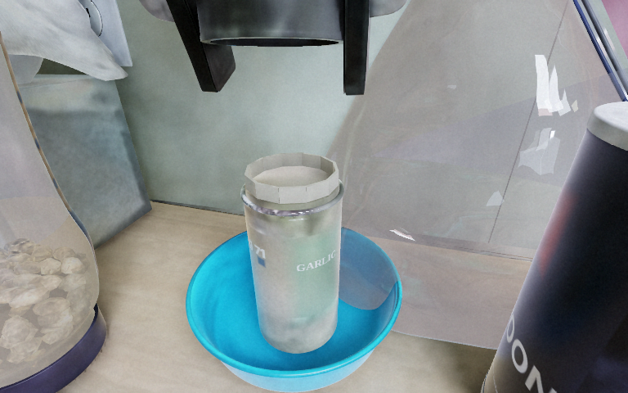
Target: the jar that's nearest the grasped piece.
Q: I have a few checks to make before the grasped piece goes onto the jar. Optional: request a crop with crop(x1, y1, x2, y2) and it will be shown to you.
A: crop(90, 0, 480, 390)
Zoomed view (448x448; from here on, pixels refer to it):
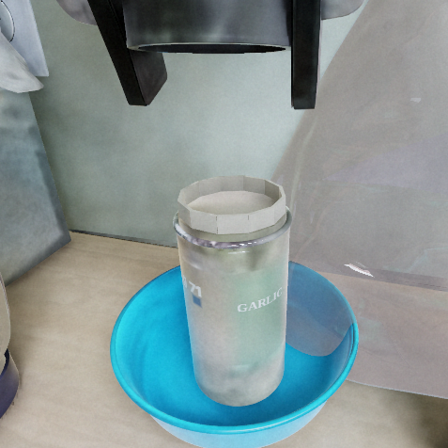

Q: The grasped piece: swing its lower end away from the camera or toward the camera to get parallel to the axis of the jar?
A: Away

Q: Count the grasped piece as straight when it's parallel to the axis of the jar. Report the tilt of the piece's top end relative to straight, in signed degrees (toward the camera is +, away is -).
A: -4°

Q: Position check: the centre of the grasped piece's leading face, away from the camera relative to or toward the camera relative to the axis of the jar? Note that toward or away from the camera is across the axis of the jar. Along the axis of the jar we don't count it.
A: Toward

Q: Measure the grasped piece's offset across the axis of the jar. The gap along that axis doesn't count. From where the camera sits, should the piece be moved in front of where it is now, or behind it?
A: behind
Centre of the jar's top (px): (232, 193)
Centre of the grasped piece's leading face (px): (213, 49)
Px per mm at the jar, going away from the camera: 0.9
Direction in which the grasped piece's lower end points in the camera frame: [0.00, 0.92, 0.39]

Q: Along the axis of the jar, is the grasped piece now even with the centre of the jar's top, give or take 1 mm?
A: No
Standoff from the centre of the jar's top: 5.3 cm
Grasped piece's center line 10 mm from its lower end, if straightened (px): (211, 11)
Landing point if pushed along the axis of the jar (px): (223, 207)
